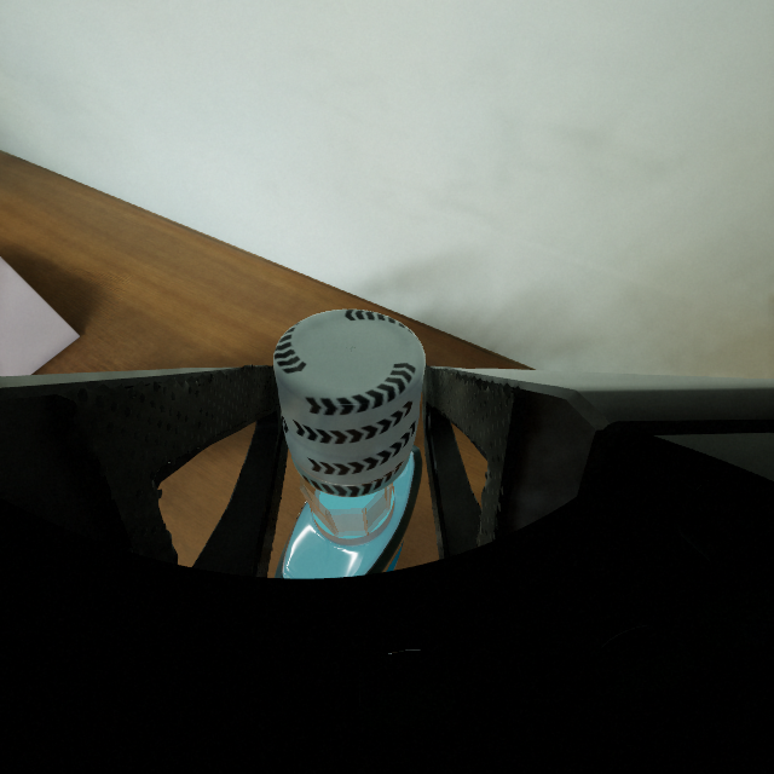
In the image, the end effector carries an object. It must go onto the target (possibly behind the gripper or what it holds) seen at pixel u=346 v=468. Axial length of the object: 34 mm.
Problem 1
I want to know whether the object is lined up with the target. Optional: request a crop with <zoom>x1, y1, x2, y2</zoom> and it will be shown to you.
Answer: <zoom>180, 340, 420, 580</zoom>
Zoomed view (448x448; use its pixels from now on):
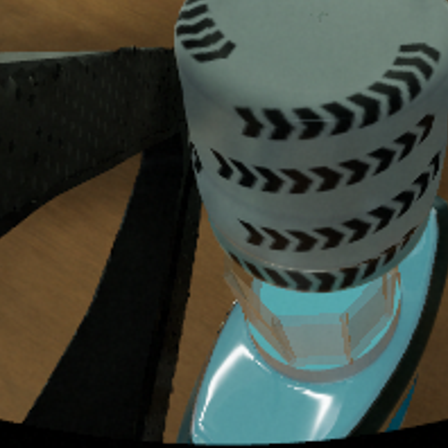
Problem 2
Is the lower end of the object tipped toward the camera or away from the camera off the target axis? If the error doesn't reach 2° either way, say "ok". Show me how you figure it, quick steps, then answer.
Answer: Lower end at (321, 193)
30 mm back along its center line: (319, 40)
If it were straight, that would be at (303, 71)
The difference has a component of 30.3 px away from the camera
At about 7.03 px/mm, that's 30.3 / 7.03 = 4.3 mm
Its top leans asin(4.3 / 30) = 8° that way, so its lower end points toward the camera
=> Toward
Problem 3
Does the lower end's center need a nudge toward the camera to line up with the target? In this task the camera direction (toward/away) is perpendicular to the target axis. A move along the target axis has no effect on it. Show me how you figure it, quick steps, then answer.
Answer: Lower end at (321, 193), target at (311, 238)
Gap along the axis ≈ 3.6 mm
Pushed straight on, it lands at (323, 203)
Its miss has a component of 31.9 px away from the camera
Scale that way ≈ 6.2 px/mm
Offset = 31.9 / 6.2 = 5.1 mm
=> Yes
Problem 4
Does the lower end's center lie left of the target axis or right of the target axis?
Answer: Right
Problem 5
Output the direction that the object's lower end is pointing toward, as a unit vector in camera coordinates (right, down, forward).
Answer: [-0.07, 0.70, 0.71]
